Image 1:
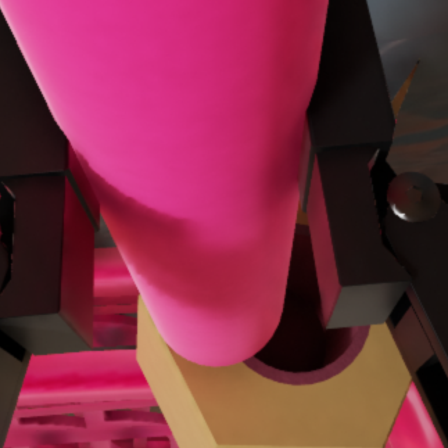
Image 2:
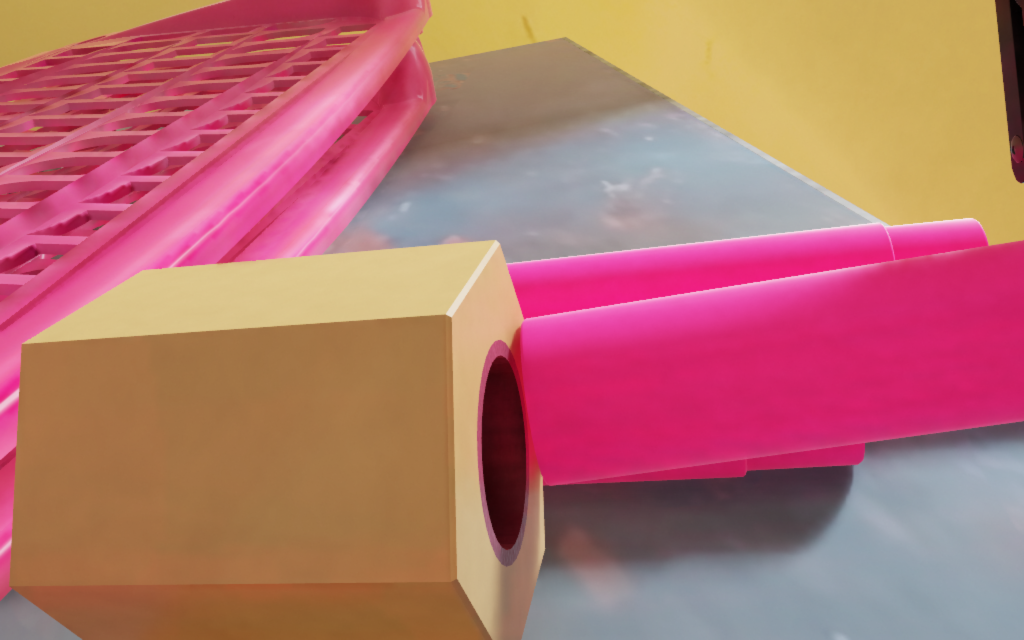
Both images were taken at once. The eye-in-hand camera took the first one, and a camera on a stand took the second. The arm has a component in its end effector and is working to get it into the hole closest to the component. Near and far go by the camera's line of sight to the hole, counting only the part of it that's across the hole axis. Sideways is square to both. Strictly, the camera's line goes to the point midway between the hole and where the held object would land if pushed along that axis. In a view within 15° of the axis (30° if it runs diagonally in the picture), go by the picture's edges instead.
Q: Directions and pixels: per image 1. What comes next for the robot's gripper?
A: Tilt the component's rear end 5° right and 6° away from the camera, pivoting on its leading end. Move the component 14 mm right and 7 mm away from the camera. Then slide it straight in.
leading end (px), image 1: [216, 295]
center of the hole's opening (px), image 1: [293, 299]
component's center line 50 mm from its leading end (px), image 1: [204, 215]
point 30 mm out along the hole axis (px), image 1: [322, 250]
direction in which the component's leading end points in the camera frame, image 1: [0.04, 0.52, 0.86]
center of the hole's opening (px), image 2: [505, 451]
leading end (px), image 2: [535, 402]
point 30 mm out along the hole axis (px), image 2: [724, 442]
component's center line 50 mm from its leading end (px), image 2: [869, 352]
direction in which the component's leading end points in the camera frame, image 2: [-0.98, 0.15, 0.12]
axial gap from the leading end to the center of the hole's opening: 2 mm
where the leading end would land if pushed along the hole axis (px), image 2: [524, 402]
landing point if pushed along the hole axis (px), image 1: [216, 298]

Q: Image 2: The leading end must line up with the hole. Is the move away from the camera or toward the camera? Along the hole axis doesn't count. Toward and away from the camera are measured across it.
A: toward

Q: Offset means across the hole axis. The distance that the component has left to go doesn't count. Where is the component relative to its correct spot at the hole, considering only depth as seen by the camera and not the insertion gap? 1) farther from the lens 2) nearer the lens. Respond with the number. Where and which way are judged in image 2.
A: 1
